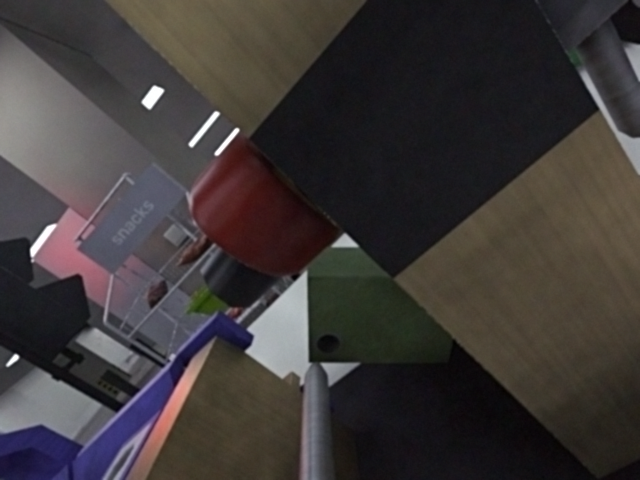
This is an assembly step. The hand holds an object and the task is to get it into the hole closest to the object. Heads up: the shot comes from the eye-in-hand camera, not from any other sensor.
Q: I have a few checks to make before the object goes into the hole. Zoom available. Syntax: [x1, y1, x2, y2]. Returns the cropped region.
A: [190, 250, 390, 450]
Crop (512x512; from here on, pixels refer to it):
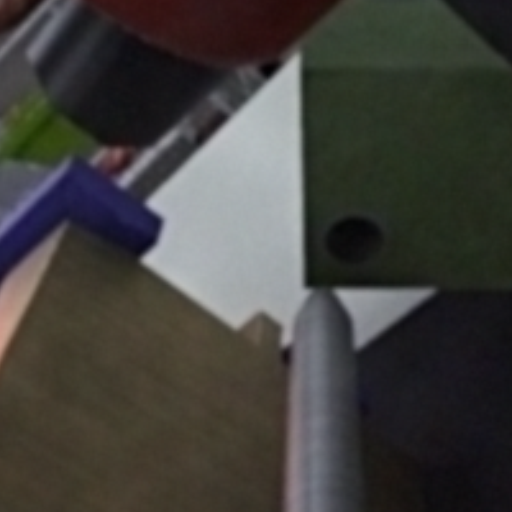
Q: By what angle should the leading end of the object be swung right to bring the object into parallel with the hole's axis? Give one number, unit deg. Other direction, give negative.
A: 1.0
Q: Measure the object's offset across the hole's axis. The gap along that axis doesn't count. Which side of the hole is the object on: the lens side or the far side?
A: the lens side
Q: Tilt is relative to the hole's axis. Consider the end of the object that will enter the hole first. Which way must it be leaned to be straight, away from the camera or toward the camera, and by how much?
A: Toward the camera, 8.8°
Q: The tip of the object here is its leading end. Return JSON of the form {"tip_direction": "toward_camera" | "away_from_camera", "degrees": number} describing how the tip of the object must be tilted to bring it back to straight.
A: {"tip_direction": "toward_camera", "degrees": 8.8}
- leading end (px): (322,302)
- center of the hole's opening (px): (354,240)
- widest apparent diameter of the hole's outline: 59 px
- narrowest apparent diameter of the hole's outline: 47 px
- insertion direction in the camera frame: [-0.01, -0.35, 0.94]
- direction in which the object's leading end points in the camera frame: [-0.02, -0.21, 0.98]
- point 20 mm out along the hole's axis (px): (359,338)
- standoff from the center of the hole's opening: 20 mm
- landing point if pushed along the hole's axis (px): (323,206)
